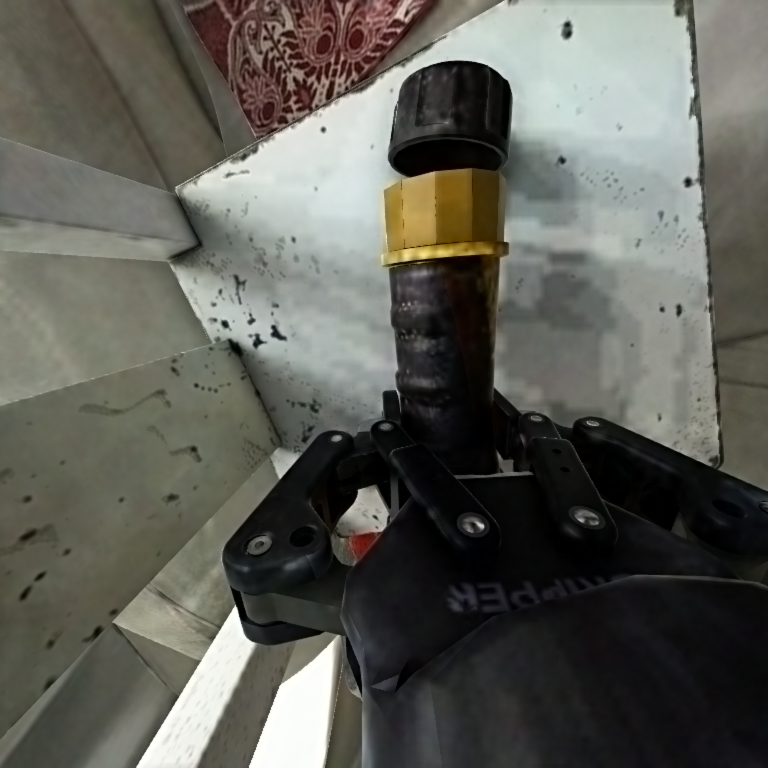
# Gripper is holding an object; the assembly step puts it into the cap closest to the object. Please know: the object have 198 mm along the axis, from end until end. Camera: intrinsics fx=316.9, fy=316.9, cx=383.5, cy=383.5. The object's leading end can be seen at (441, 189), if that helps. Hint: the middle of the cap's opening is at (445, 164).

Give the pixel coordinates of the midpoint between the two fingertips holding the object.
(437, 403)
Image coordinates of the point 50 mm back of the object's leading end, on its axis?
(444, 320)
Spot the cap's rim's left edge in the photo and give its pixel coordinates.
(393, 163)
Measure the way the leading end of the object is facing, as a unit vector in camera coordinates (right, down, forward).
[-0.08, -0.95, -0.30]
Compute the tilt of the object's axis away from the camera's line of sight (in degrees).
77°
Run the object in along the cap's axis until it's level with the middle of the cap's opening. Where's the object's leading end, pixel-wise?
(446, 136)
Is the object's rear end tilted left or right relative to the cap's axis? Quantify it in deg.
right, 8°
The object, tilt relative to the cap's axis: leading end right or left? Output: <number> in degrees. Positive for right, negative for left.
-8
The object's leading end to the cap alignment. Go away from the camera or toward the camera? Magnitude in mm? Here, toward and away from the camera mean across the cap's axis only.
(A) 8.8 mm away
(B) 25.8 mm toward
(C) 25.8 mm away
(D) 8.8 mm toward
C
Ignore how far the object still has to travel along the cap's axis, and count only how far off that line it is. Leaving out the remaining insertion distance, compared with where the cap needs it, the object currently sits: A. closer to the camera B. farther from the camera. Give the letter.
A
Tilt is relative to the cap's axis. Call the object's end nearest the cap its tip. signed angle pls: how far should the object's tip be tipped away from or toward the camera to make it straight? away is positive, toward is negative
+2°
